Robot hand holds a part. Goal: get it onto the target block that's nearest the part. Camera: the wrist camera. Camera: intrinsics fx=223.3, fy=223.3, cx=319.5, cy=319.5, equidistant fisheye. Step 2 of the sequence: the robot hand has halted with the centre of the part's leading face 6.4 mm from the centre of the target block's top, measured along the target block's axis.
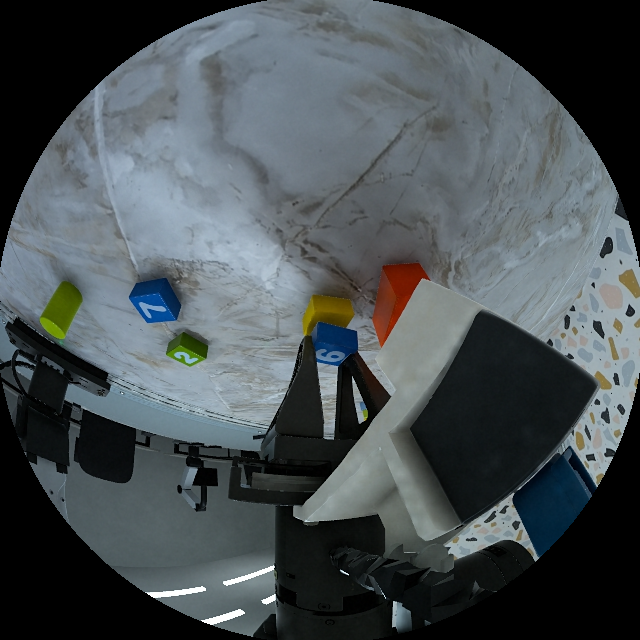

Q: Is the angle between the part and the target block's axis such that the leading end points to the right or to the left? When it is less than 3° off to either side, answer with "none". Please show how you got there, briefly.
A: Leading end at [330, 336]
10 mm back along its center line: [330, 348]
If it were straight, that would be at [332, 348]
The difference has a component of 2.5 px to the left
At about 1.51 px/mm, that's 2.5 / 1.51 = 1.7 mm
Its rear end leans asin(1.7 / 10) = 10° that way, so its leading end points to the right
Answer: Right
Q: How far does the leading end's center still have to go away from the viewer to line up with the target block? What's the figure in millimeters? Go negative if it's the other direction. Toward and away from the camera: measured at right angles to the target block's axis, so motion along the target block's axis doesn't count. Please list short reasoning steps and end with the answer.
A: Leading end at [330, 336], target block at [328, 326]
Gap along the axis ≈ 6.4 mm
Pushed straight on, it lands at [329, 328]
Its miss has a component of 2.7 px away from the viewer
Scale that way ≈ 0.82 px/mm
Offset = 2.7 / 0.82 = 3.3 mm
Answer: -3.3
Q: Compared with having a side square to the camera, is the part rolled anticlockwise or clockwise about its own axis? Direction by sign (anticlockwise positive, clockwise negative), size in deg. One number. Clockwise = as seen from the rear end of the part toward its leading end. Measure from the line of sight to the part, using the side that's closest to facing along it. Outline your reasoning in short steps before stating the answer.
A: Across its leading end, its midline runs from [311, 331] to [348, 340]
Square to the camera, that would run from [310, 335] to [350, 336]
So it's rolled about 22° clockwise
Answer: -22
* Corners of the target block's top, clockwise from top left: [314, 310], [355, 315], [339, 338], [303, 335]
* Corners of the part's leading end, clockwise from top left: [318, 320], [358, 330], [340, 349], [305, 341]
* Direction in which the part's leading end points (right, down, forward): [0.04, -0.80, 0.60]
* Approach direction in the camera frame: [-0.13, -0.79, 0.60]
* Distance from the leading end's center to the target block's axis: 3.2 mm
